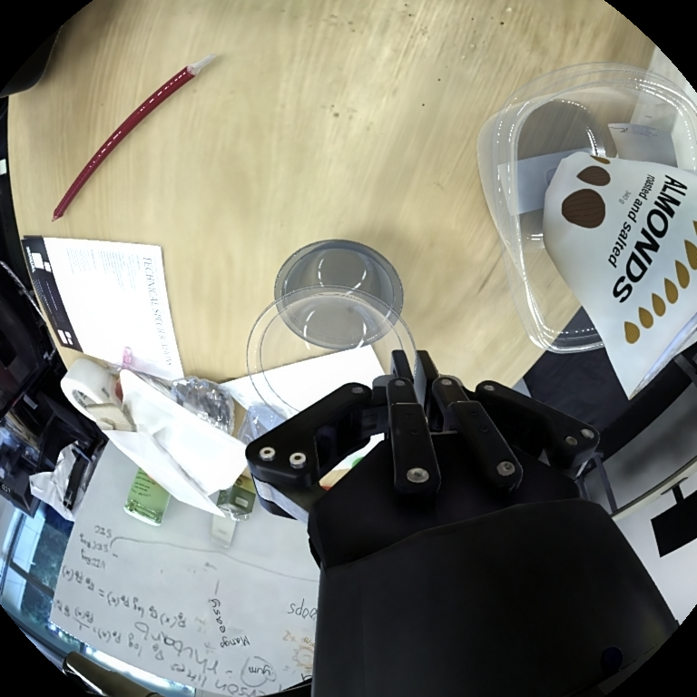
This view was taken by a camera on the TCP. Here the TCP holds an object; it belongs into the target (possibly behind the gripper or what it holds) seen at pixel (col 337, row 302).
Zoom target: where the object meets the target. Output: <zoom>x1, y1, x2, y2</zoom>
<zoom>210, 190, 450, 430</zoom>
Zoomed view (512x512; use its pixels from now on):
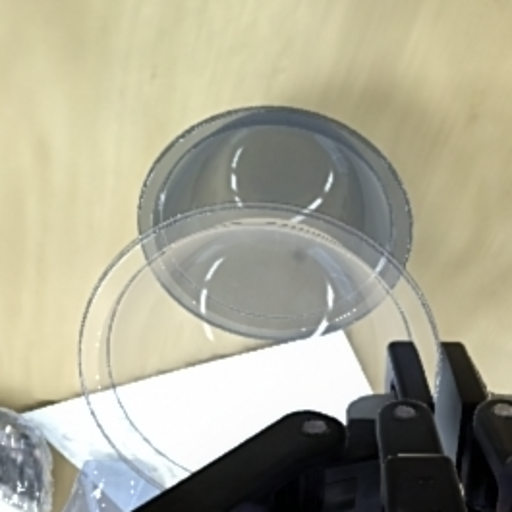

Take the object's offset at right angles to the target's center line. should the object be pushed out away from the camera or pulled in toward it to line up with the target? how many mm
pulled in toward the camera, 12 mm

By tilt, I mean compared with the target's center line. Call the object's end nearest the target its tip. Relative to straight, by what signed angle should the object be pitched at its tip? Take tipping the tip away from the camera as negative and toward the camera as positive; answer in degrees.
+15°
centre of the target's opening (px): [272, 239]
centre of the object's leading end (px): [268, 300]
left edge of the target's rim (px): [151, 223]
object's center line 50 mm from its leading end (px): [257, 379]
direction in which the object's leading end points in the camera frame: [0.03, -0.47, 0.88]
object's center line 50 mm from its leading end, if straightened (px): [253, 414]
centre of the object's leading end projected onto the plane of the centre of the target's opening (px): [273, 266]
